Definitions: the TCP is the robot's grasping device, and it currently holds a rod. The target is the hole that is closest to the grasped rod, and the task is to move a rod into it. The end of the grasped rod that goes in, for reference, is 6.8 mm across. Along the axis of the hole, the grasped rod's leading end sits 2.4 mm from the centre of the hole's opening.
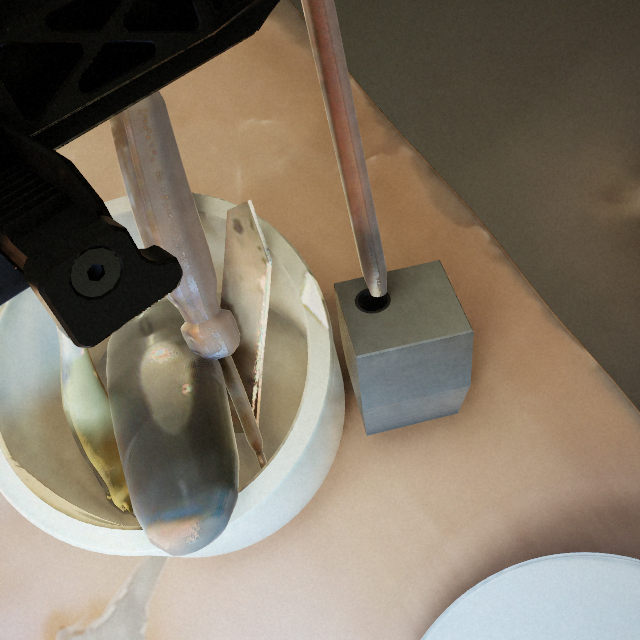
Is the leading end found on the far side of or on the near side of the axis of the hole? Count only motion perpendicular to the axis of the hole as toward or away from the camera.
Far side
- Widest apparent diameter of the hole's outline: 30 px
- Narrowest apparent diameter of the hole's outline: 21 px
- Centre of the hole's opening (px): x=372, y=300
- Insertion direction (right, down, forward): [0.11, 0.67, 0.73]
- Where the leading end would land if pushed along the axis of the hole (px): x=379, y=297
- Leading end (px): x=378, y=291
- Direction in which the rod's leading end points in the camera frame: [0.21, 0.75, 0.63]

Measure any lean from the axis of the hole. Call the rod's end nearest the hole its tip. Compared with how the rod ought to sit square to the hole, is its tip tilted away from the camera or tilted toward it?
Toward it

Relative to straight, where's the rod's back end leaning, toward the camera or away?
It's leaning away from the camera.

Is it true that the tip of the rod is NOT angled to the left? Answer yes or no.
yes

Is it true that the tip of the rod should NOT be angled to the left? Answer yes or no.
no
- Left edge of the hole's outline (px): x=357, y=301
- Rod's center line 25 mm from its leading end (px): x=363, y=217
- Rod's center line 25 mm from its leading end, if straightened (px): x=373, y=223
